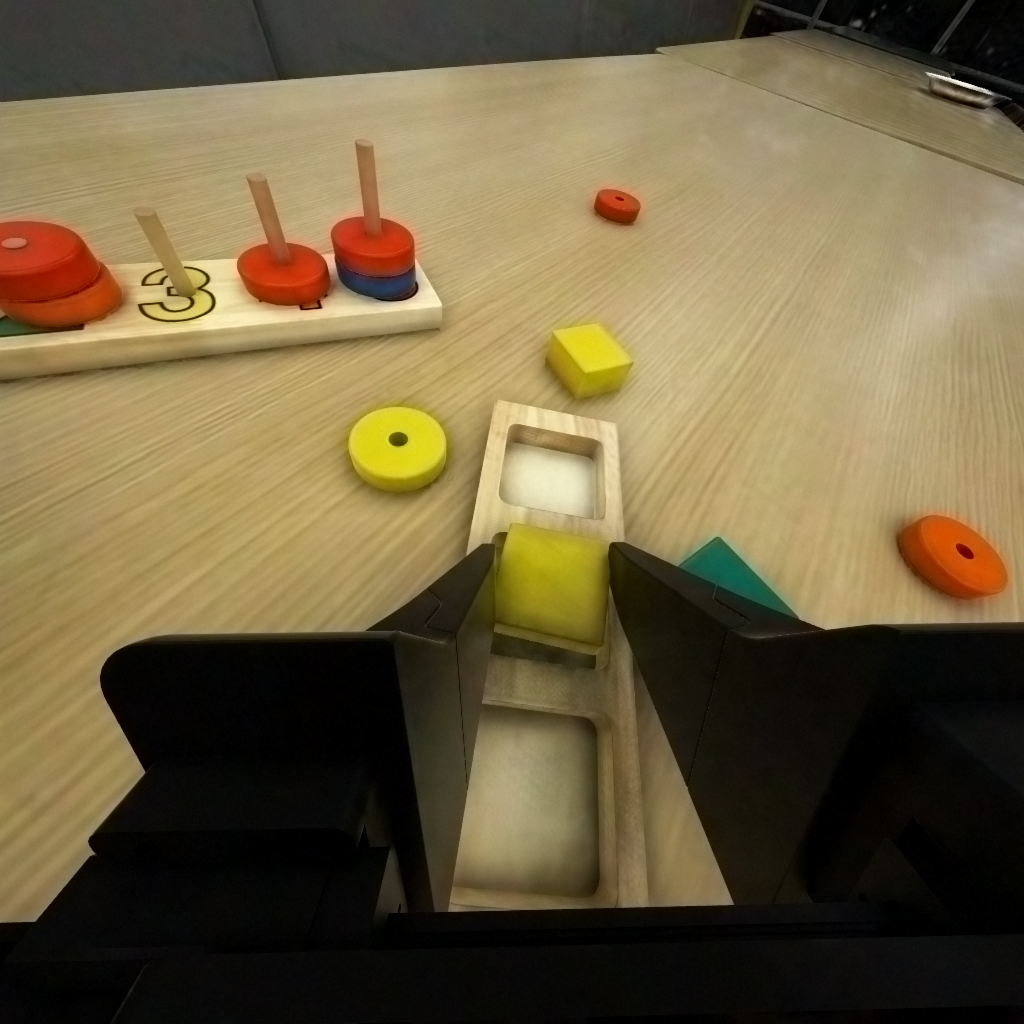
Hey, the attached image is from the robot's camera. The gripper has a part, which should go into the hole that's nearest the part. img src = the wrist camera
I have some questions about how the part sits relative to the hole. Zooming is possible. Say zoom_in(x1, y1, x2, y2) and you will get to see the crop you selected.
zoom_in(480, 480, 700, 700)
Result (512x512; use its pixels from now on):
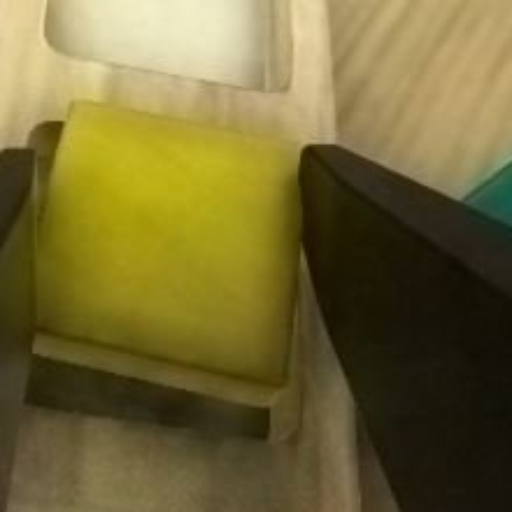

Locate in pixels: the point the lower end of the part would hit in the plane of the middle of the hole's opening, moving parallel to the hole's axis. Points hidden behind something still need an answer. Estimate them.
(156, 268)

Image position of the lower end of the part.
(161, 260)

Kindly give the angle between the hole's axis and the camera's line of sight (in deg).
24°

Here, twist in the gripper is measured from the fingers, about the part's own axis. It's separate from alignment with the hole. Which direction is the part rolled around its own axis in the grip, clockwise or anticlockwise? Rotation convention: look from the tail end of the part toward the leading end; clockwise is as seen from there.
Clockwise

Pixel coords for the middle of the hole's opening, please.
(156, 268)

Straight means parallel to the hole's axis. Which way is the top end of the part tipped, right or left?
It's tipped left.

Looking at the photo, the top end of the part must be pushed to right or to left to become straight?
right

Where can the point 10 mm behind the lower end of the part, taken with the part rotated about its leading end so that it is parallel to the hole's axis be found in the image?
(181, 232)

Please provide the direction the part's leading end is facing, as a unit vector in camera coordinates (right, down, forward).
[-0.01, 0.55, 0.83]

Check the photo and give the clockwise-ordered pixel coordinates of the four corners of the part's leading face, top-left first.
(71, 134), (294, 180), (270, 412), (12, 351)

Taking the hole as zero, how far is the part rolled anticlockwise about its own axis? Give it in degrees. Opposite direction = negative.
-7

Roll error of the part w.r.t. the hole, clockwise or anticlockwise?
Clockwise
